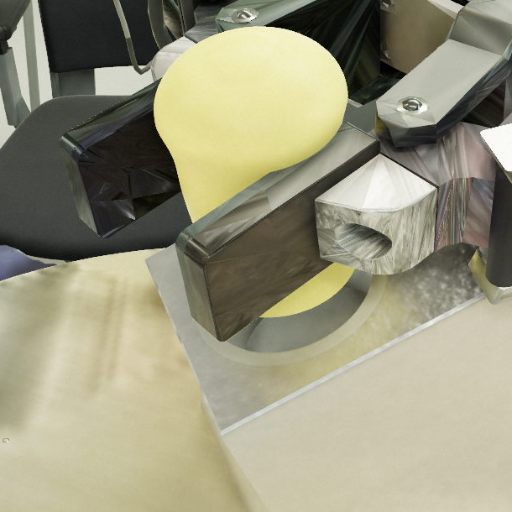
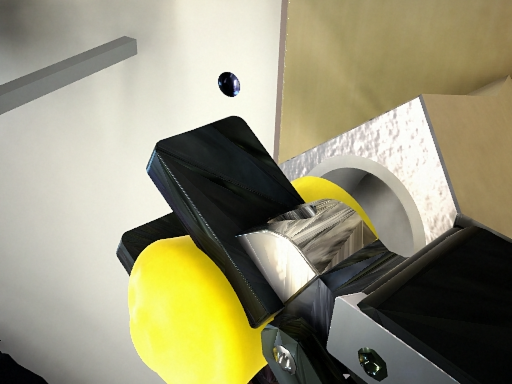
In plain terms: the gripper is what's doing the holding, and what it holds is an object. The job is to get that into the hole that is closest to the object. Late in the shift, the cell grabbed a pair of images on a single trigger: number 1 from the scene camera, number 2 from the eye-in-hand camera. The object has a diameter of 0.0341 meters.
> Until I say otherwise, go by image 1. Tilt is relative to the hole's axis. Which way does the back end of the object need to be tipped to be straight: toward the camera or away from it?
The back end needs to be tipped away from the camera.

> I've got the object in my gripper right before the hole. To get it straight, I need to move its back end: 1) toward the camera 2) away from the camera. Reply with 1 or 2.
2

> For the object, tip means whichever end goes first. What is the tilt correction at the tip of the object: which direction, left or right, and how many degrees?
Right, 11°

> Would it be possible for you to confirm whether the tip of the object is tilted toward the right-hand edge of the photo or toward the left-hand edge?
It is tilted toward the left-hand edge.
